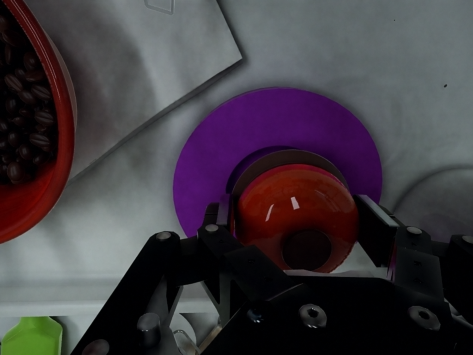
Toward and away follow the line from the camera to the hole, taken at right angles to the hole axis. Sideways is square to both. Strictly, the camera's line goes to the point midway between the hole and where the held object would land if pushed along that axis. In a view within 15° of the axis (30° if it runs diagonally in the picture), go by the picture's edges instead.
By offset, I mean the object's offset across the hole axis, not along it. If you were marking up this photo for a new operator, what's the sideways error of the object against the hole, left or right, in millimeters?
Right, 4.7 mm

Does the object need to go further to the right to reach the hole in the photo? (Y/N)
N

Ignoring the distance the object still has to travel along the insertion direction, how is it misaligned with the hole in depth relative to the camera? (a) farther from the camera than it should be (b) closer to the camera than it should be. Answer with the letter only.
b

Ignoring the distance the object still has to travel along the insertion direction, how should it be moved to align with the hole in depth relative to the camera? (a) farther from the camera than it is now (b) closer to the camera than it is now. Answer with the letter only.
a
